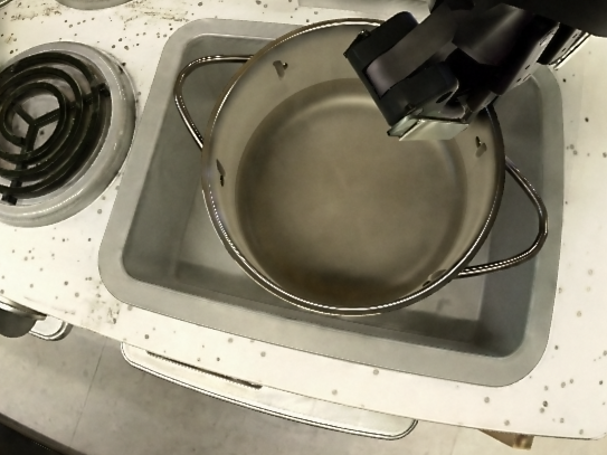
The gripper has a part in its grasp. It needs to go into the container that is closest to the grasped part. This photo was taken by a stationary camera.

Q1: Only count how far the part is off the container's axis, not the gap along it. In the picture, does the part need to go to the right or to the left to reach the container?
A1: It needs to go to the left.
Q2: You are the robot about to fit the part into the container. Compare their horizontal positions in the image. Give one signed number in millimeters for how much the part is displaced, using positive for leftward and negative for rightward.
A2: -3 mm
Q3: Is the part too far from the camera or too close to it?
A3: Too close to the camera, by 12 mm.
